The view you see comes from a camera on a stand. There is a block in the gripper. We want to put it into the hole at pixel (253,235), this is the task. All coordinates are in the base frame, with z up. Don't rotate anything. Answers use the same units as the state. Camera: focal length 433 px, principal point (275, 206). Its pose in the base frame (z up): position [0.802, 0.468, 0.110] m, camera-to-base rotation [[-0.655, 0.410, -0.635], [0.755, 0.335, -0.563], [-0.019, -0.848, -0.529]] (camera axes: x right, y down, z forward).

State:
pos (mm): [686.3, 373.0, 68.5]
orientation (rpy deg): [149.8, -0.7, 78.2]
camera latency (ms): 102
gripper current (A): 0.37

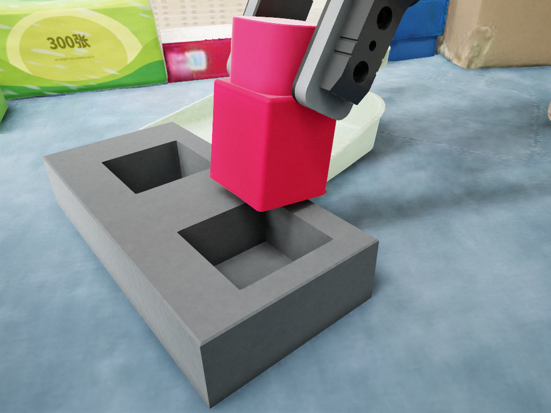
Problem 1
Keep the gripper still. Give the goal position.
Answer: [686.3, 373.0, 68.5]
